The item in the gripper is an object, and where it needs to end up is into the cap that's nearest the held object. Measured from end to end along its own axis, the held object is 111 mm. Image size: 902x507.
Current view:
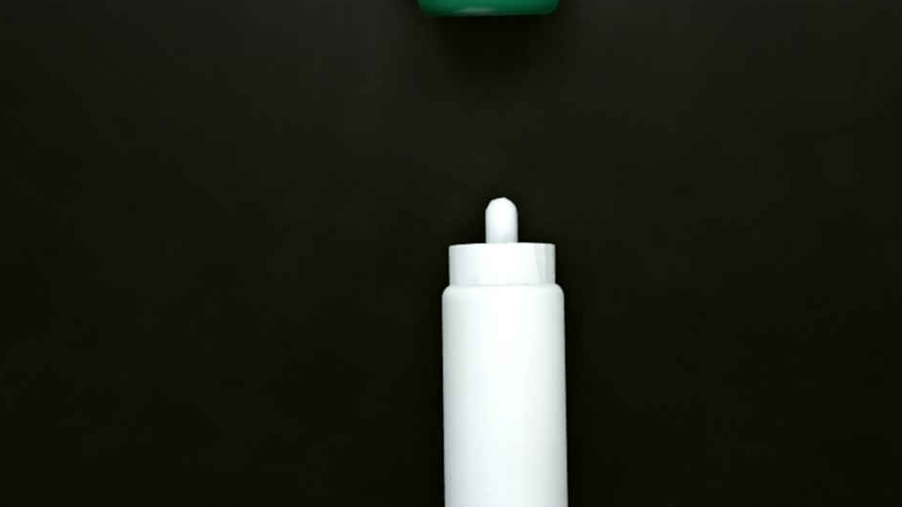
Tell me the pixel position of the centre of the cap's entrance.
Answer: x=488, y=14
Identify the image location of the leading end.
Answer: x=500, y=197
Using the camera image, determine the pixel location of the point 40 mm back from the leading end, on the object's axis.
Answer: x=505, y=484
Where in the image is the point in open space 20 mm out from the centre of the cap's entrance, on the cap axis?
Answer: x=492, y=161
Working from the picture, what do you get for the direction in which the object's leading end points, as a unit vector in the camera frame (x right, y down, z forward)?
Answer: [-0.02, -1.00, 0.05]
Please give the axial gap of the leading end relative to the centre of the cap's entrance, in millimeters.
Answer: 25.4 mm
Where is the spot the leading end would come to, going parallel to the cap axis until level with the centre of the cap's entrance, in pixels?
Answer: x=496, y=13
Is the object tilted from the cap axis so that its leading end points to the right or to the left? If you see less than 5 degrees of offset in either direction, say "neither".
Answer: neither
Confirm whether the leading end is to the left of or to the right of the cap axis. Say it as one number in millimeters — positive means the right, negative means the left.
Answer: 1.1
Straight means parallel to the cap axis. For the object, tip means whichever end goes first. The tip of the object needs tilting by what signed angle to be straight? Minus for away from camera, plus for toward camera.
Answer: +14°
